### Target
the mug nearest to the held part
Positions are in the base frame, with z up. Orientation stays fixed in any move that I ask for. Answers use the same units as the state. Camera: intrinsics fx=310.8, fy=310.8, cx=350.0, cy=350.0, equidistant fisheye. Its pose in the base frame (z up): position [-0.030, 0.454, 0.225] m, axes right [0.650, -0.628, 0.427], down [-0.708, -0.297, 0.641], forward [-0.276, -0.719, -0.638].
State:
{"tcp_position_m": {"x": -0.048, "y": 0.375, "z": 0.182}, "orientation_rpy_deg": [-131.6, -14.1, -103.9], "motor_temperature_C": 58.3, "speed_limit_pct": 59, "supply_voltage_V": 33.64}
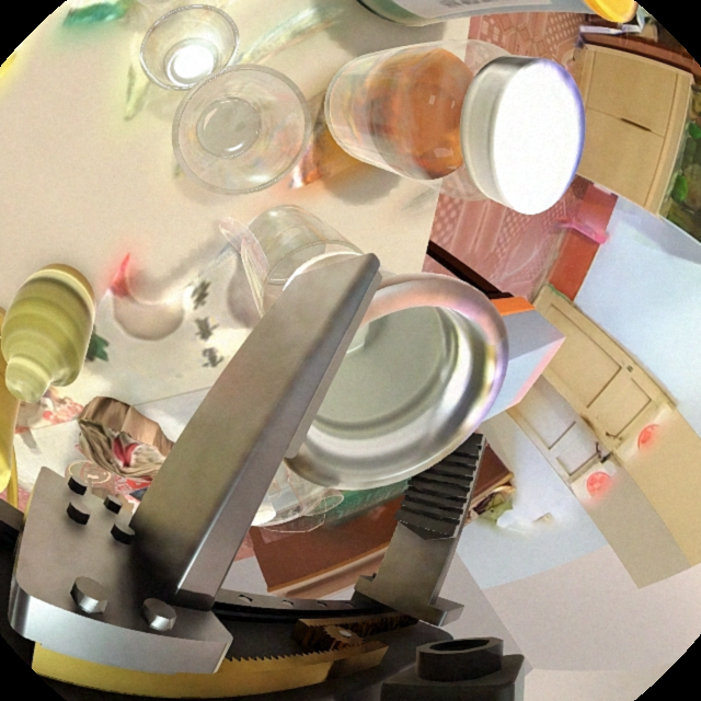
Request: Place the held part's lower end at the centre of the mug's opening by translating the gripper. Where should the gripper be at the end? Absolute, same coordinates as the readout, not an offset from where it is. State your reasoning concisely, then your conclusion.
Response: Now at {"x": -0.048, "y": 0.375, "z": 0.182}
Move by {"x": -0.010, "y": -0.017, "z": -0.036}
x: -0.048 - 0.010 = -0.058
y: 0.375 - 0.017 = 0.358
z: 0.182 - 0.036 = 0.146
Answer: {"x": -0.058, "y": 0.358, "z": 0.146}
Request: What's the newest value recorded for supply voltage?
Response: 33.64 V
